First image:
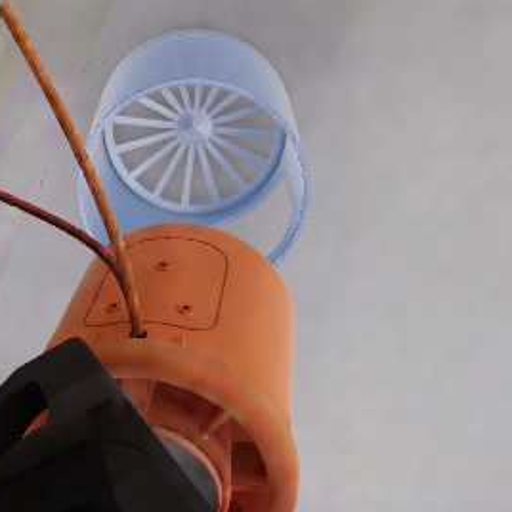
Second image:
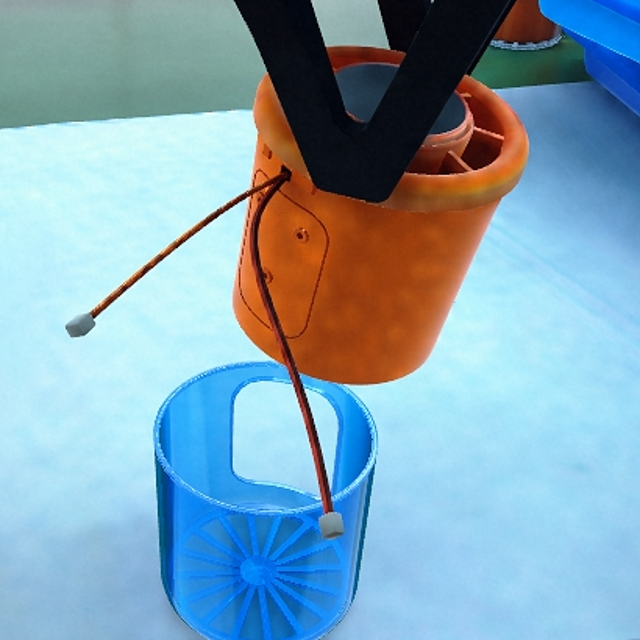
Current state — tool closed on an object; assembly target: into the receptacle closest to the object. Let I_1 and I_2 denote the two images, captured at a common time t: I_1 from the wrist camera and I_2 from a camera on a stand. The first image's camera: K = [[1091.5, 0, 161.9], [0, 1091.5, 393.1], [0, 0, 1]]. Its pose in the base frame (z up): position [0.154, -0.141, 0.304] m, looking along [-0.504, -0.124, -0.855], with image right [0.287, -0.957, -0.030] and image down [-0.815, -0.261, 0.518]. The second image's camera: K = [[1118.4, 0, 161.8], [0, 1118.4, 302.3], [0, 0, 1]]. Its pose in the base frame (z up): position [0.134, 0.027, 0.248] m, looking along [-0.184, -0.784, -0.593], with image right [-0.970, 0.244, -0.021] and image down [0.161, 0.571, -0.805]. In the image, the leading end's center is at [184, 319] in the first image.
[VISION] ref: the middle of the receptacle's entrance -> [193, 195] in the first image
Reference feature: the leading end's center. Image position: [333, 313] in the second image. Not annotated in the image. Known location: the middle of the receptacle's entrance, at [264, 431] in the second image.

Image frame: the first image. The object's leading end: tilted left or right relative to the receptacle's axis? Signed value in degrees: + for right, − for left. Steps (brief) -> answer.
Leading end at [184, 319]
30 mm back along its center line: [163, 399]
If it were straight, that would be at [182, 388]
The difference has a component of 19.0 px left
At about 4.95 px/mm, that's 19.0 / 4.95 = 3.8 mm
Its back end leans asin(3.8 / 30) = 7° that way, so its leading end points right
So: 7
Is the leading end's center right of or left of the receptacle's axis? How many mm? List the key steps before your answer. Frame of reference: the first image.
Leading end at [184, 319], receptacle at [193, 195]
Gap along the axis ≈ 30.6 mm
Pushed straight in, it lands at [186, 263]
Its miss has a component of 5.4 px left
Scale that way ≈ 4.09 px/mm
Offset = 5.4 / 4.09 = 1.3 mm
So: left, 1.3 mm
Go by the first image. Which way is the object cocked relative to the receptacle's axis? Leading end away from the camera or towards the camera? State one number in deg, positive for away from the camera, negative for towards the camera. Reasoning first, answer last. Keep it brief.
Leading end at [184, 319]
30 mm back along its center line: [163, 399]
If it were straight, that would be at [182, 388]
The difference has a component of 12.4 px away from the camera
At about 4.23 px/mm, that's 12.4 / 4.23 = 2.9 mm
Its back end leans asin(2.9 / 30) = 6° that way, so its leading end points towards the camera
So: -6
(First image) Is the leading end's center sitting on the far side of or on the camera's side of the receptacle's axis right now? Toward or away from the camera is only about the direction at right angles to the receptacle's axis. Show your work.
The first image: leading end at [184, 319], receptacle at [193, 195]
The second image: leading end at [333, 313], receptacle at [264, 431]
Let g be the gap along the axis, d the offset away from the first image's camera, and s the offset to the right in the first image
s ≈ -1.3 mm
In the first image it looks 27.5 mm out along the axis: 0.36 g + 0.93 d + 0.01 s = 27.5
In the second image it looks 28.8 mm out along the axis: 0.73 g + 0.4 d + 0.55 s = 28.8
Solving: g = 30.7 mm, d = 17.7 mm
So: far side
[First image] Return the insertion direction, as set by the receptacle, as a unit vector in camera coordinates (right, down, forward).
[0.03, -0.52, 0.85]
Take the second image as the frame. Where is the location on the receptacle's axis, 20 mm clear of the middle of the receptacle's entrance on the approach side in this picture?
[267, 369]
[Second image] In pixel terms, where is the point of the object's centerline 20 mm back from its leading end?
[353, 247]
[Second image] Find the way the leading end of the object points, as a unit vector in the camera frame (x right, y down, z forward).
[-0.13, 0.76, 0.64]
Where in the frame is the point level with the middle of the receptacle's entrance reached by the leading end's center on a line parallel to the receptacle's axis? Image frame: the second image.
[325, 409]
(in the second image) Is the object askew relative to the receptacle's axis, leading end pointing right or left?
left
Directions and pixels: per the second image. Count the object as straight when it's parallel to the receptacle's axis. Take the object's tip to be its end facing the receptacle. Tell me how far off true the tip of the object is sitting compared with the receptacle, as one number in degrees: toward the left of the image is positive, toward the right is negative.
9°
